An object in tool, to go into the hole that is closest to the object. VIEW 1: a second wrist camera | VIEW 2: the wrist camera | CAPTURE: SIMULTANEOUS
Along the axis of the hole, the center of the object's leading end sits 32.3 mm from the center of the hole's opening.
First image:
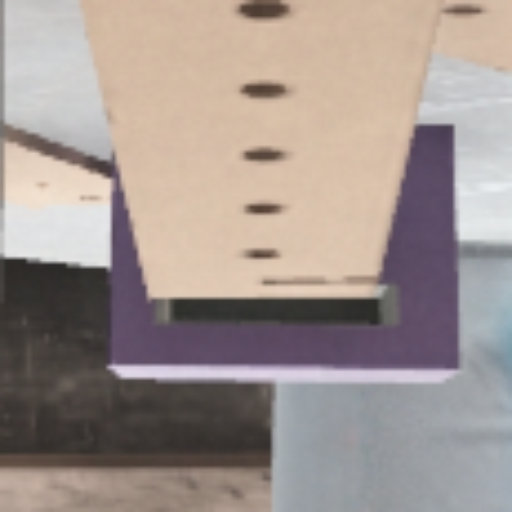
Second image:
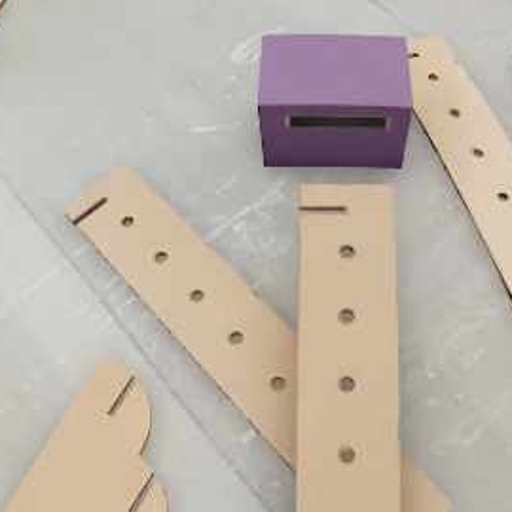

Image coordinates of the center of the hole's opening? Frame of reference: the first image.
(276, 303)
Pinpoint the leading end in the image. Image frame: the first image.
(261, 287)
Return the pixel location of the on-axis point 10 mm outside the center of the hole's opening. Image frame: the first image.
(276, 298)
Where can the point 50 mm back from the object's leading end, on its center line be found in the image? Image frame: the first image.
(261, 199)
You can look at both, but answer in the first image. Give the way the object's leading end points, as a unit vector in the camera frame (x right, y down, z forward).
[0.03, 0.44, 0.90]
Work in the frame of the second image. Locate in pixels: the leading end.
(346, 186)
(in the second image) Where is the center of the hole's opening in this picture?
(338, 122)
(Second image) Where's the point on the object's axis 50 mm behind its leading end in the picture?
(347, 314)
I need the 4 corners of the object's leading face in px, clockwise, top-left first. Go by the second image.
(298, 184), (393, 185), (392, 188), (299, 188)
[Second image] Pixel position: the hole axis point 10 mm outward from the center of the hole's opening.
(338, 141)
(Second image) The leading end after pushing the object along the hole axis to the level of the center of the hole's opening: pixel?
(344, 121)
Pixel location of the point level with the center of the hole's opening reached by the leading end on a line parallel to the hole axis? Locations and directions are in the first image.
(261, 306)
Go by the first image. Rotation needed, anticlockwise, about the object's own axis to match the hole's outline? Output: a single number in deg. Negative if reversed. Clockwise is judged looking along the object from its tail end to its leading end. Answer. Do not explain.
-1
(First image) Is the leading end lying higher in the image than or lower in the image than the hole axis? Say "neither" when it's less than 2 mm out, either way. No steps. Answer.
neither
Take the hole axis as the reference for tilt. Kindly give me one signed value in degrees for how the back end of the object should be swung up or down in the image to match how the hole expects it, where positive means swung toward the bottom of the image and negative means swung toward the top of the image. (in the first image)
+7°
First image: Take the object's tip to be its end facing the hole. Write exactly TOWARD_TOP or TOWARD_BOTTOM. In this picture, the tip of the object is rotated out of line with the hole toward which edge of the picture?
TOWARD_BOTTOM
